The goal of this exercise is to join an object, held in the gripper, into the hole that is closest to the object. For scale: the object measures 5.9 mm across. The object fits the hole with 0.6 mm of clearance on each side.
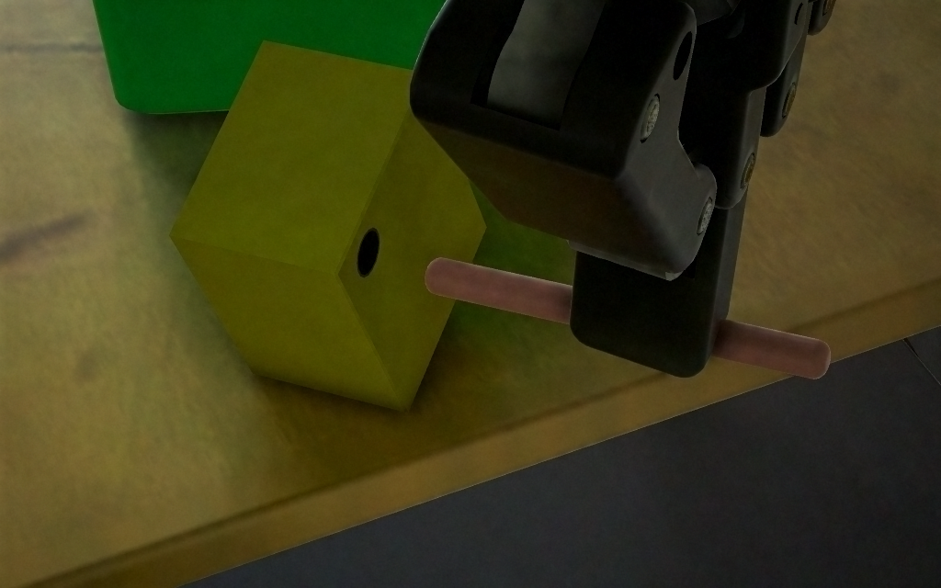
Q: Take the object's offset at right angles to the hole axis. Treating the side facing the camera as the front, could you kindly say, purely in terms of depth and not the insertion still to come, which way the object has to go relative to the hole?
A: Toward the back
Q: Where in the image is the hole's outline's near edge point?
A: (359, 250)
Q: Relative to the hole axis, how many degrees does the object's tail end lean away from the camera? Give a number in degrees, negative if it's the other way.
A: -1
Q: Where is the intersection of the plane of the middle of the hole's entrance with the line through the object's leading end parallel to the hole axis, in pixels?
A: (362, 258)
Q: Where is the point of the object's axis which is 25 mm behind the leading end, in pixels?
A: (575, 306)
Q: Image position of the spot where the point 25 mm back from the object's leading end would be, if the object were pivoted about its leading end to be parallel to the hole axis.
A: (575, 307)
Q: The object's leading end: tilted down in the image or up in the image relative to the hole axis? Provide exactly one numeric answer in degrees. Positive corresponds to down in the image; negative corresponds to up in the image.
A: +1
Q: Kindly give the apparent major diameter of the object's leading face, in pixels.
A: 36
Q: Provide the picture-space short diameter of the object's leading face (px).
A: 14
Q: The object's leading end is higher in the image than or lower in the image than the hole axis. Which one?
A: lower
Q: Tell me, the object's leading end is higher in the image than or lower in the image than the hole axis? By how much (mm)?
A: 1.1 mm lower
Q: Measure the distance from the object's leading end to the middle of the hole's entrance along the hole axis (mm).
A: 11.6
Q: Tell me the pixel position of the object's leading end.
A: (428, 273)
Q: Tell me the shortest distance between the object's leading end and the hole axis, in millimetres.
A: 2.0
